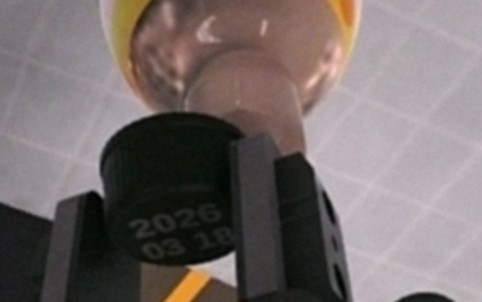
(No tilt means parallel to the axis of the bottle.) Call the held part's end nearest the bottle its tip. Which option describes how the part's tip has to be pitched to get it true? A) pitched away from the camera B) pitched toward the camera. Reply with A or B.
A
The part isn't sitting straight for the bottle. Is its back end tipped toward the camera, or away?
Away
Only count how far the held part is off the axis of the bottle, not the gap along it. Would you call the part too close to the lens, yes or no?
Yes
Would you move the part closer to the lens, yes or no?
No
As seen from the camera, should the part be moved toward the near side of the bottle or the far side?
far
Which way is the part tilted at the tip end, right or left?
Left
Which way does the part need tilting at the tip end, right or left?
Right
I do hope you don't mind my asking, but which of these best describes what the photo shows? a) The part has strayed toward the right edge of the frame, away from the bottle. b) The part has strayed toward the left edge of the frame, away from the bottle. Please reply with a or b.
b
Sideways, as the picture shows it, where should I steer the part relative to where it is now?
Further right
